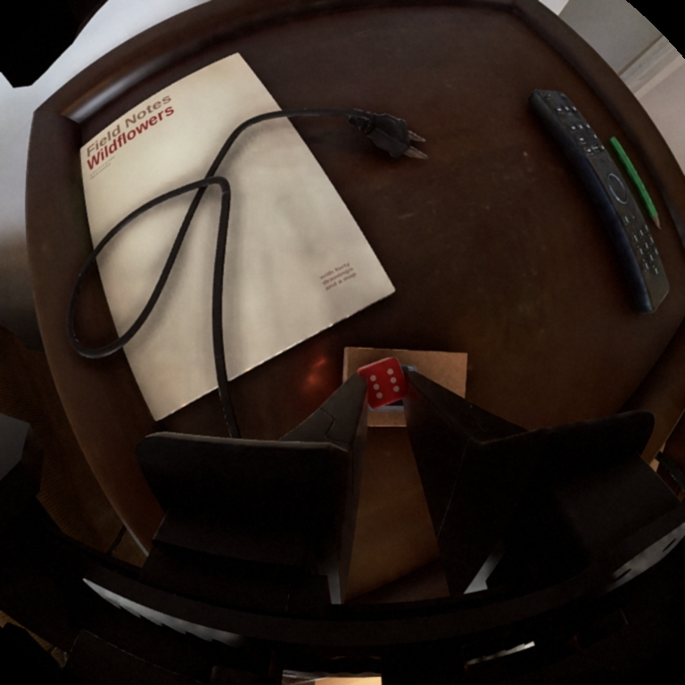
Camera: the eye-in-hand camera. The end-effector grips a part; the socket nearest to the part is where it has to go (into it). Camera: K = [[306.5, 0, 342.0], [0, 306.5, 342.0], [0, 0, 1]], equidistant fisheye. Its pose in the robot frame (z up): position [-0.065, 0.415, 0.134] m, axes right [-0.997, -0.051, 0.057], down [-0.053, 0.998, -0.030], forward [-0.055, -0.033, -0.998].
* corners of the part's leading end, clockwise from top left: (355, 369), (390, 356), (403, 391), (368, 404)
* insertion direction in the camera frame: [-0.06, 0.03, 1.00]

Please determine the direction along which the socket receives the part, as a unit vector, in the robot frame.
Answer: [0.00, 0.00, -1.00]

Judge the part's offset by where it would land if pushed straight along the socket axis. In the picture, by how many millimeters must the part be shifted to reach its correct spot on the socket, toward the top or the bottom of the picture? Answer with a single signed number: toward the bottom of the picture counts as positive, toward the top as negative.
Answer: +3 mm

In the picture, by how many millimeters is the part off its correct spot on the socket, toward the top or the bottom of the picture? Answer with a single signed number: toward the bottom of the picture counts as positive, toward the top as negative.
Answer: -3 mm

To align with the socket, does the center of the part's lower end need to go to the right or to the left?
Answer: right

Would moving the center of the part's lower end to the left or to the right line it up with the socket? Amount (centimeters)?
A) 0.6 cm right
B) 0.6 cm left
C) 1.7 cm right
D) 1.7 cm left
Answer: A

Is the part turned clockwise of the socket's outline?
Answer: No.

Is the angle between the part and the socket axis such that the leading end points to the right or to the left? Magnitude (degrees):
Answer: right, 3°
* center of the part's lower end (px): (379, 380)
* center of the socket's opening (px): (393, 388)

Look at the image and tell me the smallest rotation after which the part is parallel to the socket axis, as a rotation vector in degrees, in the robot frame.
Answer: [-1, -3, 0]
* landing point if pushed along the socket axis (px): (378, 380)

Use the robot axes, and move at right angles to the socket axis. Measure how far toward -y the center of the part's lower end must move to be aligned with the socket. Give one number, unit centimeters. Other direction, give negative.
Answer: -0.3

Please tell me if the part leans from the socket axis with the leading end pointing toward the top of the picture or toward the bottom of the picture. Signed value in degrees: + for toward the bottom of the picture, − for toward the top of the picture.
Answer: +1

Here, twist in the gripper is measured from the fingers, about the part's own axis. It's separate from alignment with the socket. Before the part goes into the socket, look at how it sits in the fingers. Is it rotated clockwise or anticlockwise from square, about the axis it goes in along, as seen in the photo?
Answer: It's rotated anticlockwise from square.

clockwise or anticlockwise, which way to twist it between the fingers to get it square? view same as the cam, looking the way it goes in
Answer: clockwise
